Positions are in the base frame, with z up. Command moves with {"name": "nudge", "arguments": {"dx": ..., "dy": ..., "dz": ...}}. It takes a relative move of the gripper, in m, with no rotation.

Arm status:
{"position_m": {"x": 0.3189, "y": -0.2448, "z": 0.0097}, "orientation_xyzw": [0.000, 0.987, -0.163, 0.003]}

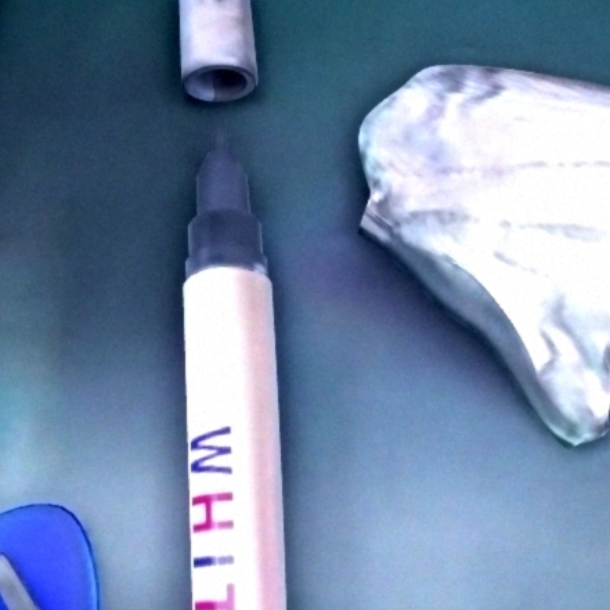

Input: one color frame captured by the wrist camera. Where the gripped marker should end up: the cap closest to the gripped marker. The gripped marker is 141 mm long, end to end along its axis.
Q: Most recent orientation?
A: [0.000, 0.987, -0.163, 0.003]
